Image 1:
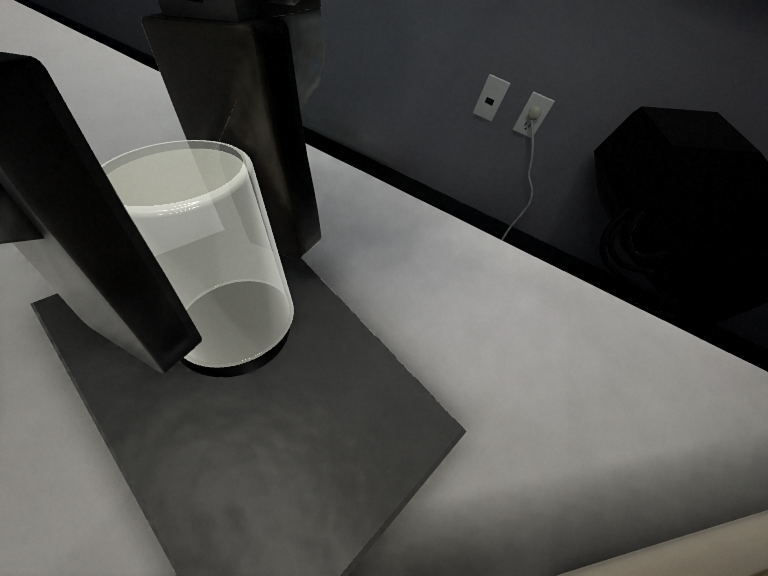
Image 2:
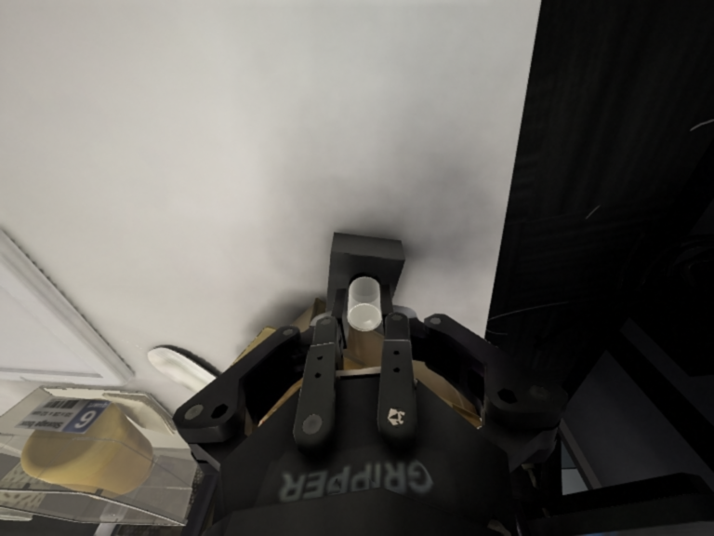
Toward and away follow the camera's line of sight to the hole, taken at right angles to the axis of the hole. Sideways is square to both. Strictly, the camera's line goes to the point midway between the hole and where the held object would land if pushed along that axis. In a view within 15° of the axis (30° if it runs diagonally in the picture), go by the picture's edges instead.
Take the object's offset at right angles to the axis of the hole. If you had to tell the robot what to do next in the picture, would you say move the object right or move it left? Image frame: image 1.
I'd say move it left.

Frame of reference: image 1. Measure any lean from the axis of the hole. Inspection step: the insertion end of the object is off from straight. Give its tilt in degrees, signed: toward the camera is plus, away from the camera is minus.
11.4°

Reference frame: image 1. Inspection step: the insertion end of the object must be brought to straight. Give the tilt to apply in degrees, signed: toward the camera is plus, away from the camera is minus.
-11.4°

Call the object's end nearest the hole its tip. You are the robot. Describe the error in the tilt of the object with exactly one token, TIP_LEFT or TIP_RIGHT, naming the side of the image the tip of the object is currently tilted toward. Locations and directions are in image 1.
TIP_RIGHT

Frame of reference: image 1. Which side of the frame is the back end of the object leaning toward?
Left

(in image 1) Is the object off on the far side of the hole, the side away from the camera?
No
